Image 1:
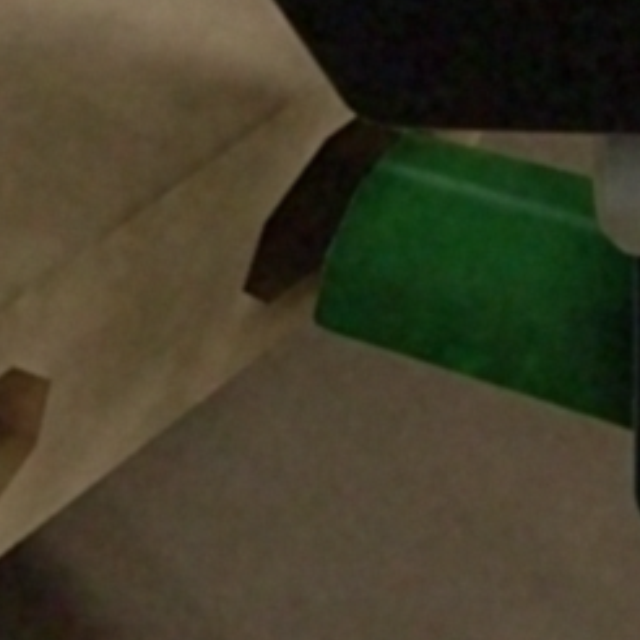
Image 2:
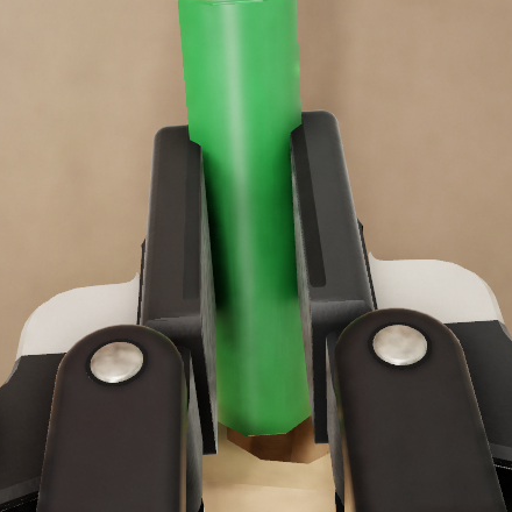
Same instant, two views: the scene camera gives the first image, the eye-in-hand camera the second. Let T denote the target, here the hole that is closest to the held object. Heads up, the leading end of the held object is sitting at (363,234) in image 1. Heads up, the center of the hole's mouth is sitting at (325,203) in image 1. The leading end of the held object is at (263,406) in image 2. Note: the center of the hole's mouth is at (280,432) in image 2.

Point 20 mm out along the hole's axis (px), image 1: (600,352)
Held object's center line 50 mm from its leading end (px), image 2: (241,68)
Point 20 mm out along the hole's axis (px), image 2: (298,300)
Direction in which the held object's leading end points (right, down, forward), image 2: [0.07, 0.92, 0.38]
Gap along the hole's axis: 2.2 mm
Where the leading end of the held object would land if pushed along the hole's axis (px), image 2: (261,420)
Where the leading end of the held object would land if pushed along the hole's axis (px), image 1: (336,219)

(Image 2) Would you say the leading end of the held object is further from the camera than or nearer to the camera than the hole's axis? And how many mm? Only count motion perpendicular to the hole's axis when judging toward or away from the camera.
Further, 2.7 mm

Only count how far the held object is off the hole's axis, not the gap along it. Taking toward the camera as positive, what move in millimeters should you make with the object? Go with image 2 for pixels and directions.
2.7 mm

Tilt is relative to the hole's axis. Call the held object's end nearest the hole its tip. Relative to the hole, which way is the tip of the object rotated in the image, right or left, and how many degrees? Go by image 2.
Right, 9 degrees

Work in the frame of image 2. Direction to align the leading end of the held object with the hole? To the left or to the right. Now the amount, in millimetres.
Right, 2.9 mm

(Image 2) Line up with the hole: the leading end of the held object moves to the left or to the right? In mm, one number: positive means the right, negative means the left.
2.9

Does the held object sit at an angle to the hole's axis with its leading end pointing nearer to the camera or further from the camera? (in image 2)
Further

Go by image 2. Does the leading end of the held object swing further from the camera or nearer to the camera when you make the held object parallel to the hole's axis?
Nearer
